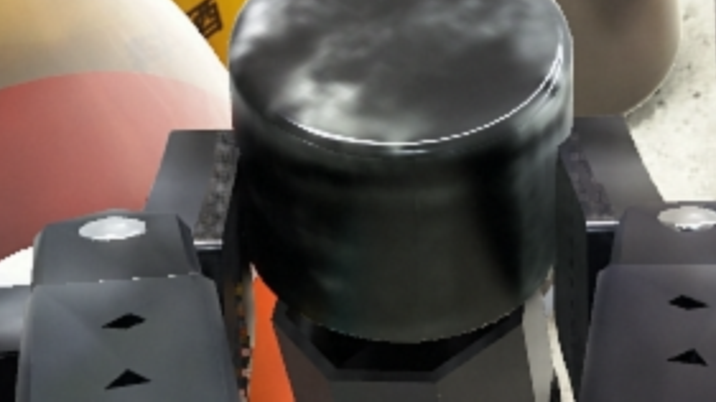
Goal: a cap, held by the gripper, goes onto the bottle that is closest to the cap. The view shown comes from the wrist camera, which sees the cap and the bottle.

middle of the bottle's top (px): [404, 280]
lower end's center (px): [405, 217]
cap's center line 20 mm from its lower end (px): [400, 69]
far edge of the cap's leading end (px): [381, 109]
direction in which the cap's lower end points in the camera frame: [-0.01, 0.80, 0.60]

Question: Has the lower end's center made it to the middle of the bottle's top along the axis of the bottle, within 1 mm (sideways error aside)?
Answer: no
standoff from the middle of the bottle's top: 9 mm
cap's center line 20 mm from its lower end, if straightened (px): [374, 73]
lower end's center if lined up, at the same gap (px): [391, 223]

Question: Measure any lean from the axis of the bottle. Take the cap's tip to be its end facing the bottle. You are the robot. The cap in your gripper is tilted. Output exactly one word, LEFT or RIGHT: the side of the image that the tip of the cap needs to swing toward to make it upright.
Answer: RIGHT

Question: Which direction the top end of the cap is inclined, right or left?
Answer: It is inclined to the right.
